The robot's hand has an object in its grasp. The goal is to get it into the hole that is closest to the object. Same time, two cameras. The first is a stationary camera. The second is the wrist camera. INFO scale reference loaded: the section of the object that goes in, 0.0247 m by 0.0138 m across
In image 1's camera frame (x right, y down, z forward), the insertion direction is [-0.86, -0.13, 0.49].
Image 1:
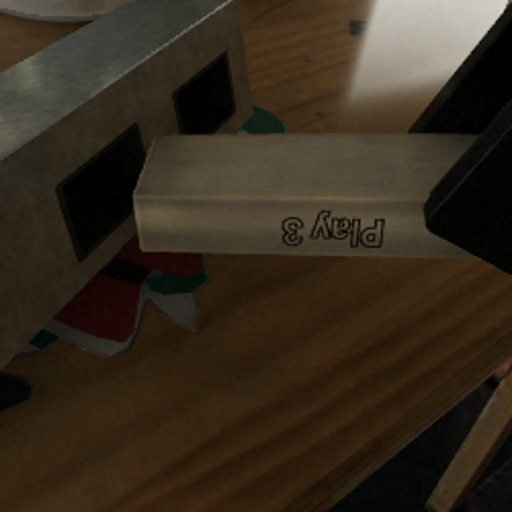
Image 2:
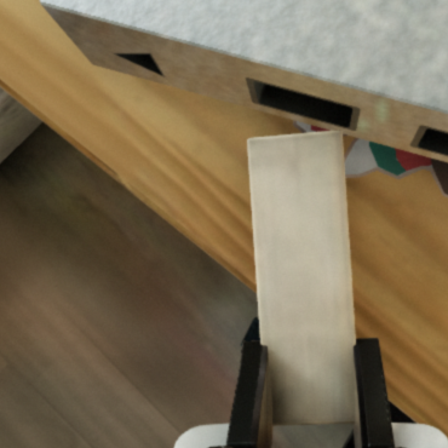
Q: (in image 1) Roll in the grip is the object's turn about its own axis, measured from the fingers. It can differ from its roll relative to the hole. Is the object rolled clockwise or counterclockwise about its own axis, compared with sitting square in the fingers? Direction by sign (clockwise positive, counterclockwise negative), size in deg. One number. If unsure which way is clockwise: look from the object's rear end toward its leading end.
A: -2
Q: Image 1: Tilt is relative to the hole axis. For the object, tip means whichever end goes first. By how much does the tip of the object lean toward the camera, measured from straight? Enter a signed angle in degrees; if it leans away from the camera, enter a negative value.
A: 21°
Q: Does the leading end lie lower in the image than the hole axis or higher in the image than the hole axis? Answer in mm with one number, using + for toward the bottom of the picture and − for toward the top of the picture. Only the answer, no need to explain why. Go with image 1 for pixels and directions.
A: -1
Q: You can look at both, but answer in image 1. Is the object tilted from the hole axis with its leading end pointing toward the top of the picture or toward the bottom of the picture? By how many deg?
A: 5° down
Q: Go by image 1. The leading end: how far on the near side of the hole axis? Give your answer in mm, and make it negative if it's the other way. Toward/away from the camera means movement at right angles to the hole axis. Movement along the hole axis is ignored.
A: -1
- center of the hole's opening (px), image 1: (109, 189)
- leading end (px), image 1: (147, 190)
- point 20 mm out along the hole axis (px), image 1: (190, 198)
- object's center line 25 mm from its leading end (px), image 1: (268, 191)
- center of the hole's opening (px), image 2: (303, 105)
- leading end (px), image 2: (296, 138)
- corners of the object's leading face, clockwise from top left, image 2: (246, 137), (342, 128), (342, 139), (254, 147)
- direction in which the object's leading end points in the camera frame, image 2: [-0.07, -1.00, -0.01]
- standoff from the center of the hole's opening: 9 mm
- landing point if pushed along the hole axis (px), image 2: (306, 105)
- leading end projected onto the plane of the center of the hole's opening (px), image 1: (111, 187)
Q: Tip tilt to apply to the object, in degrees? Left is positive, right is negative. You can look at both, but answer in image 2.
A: -21°
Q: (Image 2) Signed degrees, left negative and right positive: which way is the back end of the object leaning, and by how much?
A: +21°
